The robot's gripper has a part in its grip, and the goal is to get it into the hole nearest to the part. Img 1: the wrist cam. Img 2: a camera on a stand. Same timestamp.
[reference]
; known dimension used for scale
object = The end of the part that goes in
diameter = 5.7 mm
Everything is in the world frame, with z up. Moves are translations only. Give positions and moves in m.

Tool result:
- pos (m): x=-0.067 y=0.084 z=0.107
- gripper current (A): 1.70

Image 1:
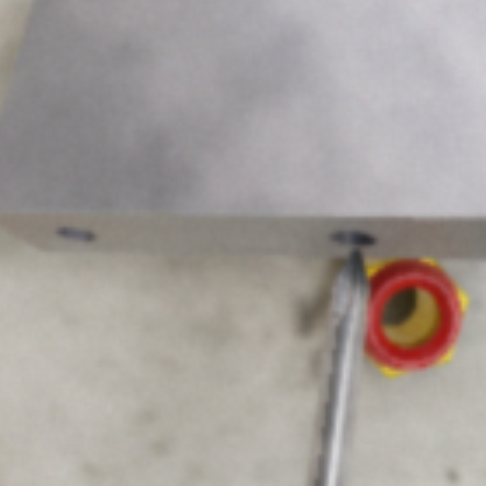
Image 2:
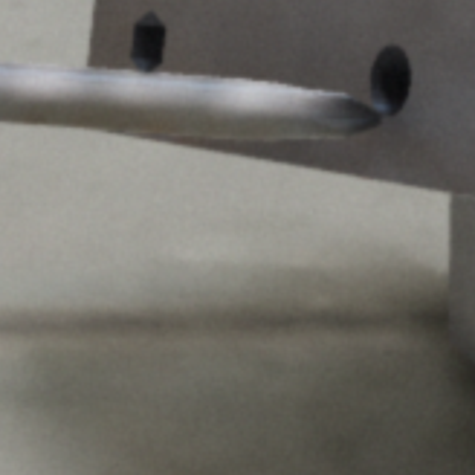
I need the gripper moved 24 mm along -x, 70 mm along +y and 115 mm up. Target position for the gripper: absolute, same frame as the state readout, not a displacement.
x=-0.091 y=0.154 z=0.222
